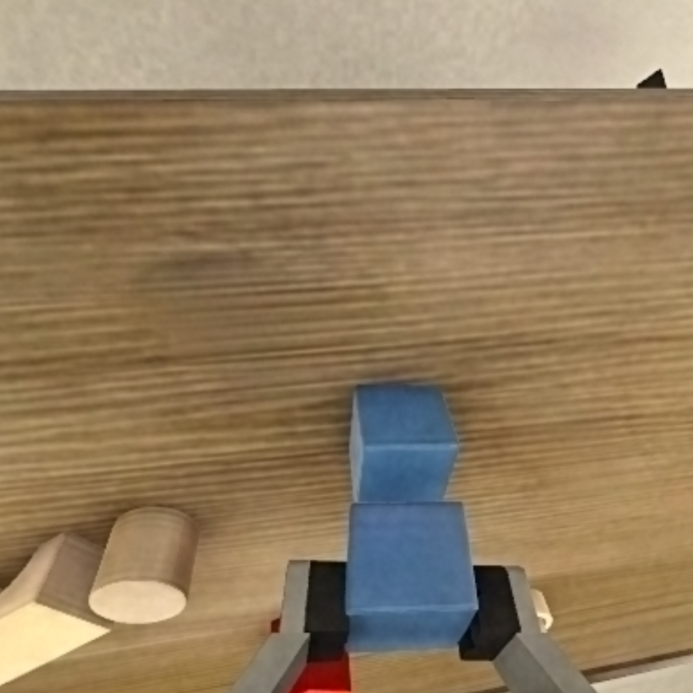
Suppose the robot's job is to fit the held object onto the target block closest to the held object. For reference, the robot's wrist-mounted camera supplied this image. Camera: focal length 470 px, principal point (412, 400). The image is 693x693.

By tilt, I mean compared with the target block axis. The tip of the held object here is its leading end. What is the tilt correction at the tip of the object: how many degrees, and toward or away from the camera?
4° away from the camera
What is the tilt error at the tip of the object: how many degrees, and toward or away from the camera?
4° toward the camera
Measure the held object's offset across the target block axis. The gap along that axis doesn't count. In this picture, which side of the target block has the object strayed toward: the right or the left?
It has strayed toward the left.
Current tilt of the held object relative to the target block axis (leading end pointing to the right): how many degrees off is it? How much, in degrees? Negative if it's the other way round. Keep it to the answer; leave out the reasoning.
7
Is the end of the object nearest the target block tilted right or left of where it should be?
right
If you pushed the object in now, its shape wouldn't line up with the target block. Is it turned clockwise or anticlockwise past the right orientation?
It's turned anticlockwise past it.
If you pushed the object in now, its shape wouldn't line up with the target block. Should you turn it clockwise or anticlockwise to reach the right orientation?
Turn it clockwise.
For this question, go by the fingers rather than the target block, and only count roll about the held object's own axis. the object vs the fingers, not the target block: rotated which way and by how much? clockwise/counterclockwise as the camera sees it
counterclockwise, 6°
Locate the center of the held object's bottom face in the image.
(403, 526)
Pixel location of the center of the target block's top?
(406, 481)
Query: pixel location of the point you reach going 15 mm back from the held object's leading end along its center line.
(406, 580)
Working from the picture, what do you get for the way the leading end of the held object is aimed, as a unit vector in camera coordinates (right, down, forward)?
[-0.06, -0.72, 0.69]
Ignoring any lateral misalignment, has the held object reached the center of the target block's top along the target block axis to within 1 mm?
No
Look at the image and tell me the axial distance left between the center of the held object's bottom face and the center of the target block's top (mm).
15.2
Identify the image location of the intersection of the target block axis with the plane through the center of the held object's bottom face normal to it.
(415, 524)
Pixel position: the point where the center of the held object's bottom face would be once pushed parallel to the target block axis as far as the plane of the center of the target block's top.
(395, 483)
